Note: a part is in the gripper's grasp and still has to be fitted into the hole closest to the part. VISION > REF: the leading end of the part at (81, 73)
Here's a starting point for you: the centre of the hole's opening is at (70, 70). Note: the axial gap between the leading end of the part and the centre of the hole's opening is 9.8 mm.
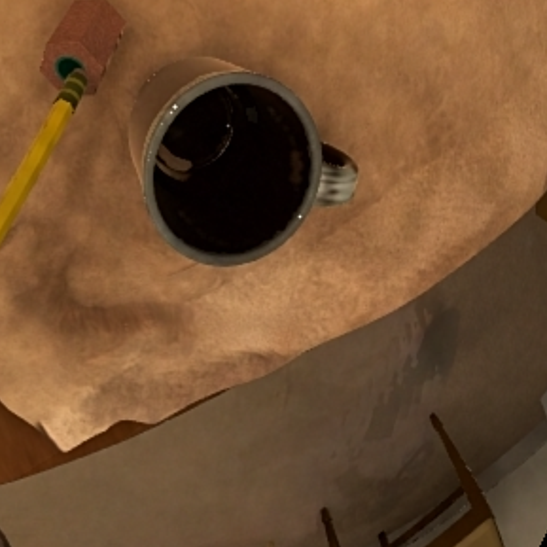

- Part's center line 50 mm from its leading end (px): (25, 178)
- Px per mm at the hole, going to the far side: 2.0
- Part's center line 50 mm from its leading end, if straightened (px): (30, 165)
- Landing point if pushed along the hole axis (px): (89, 59)
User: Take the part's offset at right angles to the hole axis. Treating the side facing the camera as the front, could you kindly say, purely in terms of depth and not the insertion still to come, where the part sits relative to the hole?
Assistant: In front of it
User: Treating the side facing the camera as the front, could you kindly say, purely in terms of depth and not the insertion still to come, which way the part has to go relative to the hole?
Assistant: Toward the back
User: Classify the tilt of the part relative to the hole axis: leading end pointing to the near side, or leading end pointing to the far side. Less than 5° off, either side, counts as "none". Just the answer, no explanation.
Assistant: Near side
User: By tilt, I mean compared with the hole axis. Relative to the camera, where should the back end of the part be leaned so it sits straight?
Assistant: Toward the camera
